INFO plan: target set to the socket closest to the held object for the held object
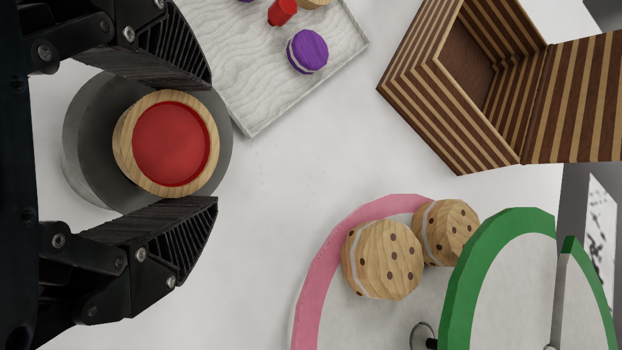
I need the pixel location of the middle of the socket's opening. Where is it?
(166, 145)
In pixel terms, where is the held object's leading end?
(157, 144)
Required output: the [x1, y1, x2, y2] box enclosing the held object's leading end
[111, 99, 195, 188]
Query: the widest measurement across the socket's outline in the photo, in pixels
100 px
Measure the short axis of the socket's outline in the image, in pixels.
96 px
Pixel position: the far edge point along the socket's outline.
(207, 160)
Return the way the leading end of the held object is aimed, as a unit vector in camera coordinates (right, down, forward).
[-0.77, -0.05, 0.64]
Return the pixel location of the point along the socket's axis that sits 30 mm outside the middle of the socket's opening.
(193, 154)
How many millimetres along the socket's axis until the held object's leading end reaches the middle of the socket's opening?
10 mm
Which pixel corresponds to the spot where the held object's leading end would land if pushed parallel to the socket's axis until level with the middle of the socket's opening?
(149, 141)
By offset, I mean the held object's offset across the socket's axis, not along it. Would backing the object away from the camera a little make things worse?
No
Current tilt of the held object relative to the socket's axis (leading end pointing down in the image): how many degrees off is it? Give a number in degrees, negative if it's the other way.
10.5
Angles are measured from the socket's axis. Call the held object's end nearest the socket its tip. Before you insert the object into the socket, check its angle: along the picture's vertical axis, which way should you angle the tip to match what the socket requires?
Up
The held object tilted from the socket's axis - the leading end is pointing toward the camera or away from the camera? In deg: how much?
Toward, 2.0°
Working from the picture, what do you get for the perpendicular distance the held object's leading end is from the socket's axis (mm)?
10 mm
